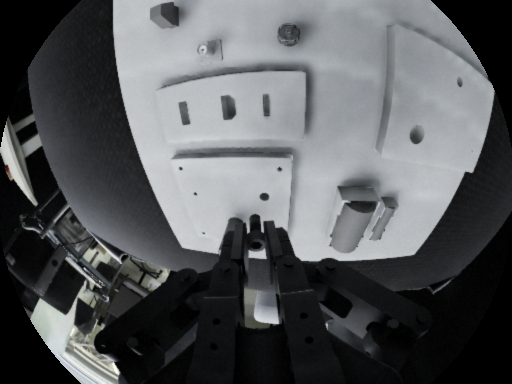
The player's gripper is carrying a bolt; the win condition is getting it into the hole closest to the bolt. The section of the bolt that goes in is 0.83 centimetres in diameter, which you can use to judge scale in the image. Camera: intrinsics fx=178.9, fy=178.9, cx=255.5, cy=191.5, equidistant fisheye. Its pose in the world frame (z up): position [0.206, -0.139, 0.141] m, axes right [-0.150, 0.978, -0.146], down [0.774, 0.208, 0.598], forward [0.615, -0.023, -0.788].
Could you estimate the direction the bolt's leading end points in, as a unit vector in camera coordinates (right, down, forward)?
[-0.04, -0.51, 0.86]
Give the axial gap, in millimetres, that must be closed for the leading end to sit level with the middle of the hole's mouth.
31.4 mm
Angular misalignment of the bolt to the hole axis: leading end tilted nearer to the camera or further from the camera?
further
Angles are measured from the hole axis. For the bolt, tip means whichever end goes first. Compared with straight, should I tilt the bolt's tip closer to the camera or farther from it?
Closer to the camera.
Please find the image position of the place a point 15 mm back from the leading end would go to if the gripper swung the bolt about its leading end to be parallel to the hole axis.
[251, 233]
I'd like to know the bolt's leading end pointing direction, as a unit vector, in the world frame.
[0.14, -0.16, -0.98]
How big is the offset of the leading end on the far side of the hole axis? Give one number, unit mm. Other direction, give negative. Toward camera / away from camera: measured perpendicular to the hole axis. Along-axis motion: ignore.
-3.5
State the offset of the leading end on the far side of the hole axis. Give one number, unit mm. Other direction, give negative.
-3.5
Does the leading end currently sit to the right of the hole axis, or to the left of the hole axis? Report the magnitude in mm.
left, 4.5 mm
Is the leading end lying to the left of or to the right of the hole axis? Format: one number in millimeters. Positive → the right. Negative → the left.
-4.5
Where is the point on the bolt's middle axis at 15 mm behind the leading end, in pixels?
[255, 231]
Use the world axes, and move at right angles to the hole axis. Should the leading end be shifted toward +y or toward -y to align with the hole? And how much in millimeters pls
+y, 4.6 mm
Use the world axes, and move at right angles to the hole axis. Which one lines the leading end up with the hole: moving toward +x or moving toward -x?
+x
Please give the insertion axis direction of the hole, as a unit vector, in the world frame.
[0.00, 0.00, -1.00]
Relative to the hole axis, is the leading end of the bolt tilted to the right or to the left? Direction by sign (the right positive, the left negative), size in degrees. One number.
-9.6
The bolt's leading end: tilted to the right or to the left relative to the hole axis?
left
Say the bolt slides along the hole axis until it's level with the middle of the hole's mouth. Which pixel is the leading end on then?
[260, 193]
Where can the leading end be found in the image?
[254, 217]
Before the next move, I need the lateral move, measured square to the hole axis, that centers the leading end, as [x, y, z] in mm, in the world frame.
[3.4, 4.6, 0.0]
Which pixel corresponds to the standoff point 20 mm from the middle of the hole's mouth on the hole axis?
[261, 212]
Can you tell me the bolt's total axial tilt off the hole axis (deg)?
12.3 degrees
